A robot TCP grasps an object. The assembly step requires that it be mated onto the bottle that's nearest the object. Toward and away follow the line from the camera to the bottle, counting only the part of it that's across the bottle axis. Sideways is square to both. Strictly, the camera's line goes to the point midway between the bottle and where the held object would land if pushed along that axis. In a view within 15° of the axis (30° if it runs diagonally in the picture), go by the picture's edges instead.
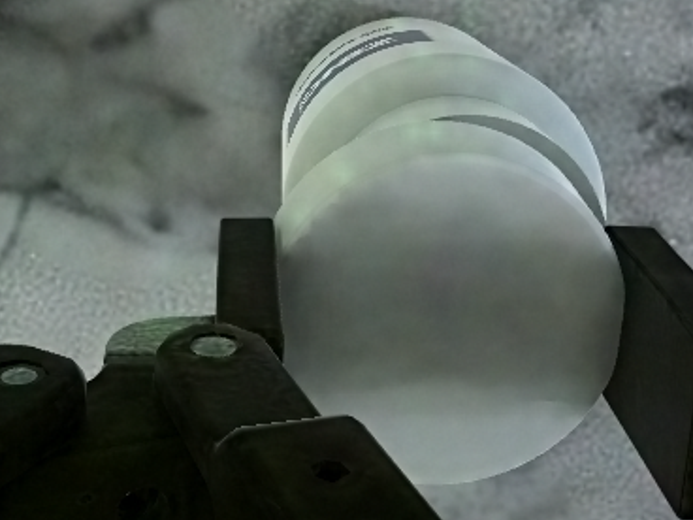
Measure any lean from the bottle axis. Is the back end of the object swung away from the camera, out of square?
Yes
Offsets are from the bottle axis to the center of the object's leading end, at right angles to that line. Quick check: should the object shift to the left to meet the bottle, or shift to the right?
It should shift to the right.
